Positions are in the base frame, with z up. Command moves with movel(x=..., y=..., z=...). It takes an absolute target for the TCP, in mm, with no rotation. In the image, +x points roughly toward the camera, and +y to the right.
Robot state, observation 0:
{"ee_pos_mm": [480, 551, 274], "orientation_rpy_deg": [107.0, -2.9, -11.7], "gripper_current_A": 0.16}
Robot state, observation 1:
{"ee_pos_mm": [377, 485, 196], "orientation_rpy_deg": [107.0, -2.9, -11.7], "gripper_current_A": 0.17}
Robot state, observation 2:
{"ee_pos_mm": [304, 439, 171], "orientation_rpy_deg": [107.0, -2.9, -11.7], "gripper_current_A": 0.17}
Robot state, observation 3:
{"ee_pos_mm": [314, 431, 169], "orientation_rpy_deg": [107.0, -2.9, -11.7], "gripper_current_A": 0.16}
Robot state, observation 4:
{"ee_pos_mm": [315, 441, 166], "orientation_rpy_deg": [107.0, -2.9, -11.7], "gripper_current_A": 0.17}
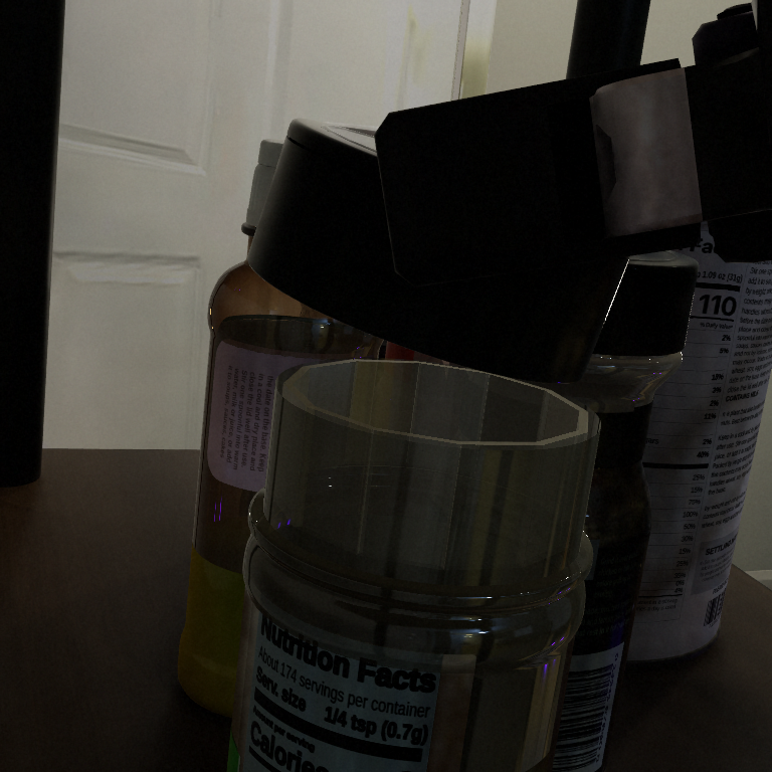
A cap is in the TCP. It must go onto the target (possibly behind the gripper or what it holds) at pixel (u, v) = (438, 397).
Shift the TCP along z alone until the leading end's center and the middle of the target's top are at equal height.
movel(x=315, y=441, z=153)

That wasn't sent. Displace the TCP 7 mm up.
movel(x=315, y=441, z=173)

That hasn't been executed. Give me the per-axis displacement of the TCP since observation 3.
[1, 10, -3]

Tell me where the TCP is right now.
[315, 441, 166]
